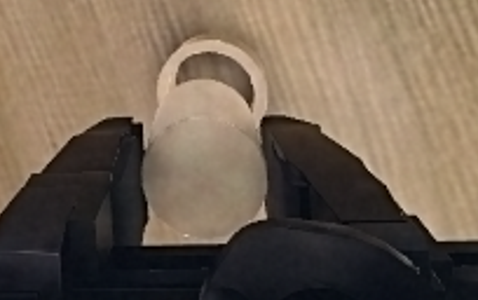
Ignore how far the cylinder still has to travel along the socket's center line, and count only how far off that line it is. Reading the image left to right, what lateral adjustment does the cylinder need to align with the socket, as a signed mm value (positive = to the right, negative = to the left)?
-1.4 mm

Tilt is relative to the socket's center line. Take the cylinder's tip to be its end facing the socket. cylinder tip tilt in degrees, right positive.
-7

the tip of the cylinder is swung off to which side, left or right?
left

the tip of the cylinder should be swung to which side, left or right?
right

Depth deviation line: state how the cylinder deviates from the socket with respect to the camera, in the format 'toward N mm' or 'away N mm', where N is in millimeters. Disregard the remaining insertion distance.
toward 2.3 mm

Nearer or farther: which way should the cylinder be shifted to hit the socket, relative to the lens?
Farther

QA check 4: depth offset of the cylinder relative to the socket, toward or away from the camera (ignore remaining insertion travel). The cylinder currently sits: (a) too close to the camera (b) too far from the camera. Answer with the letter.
a
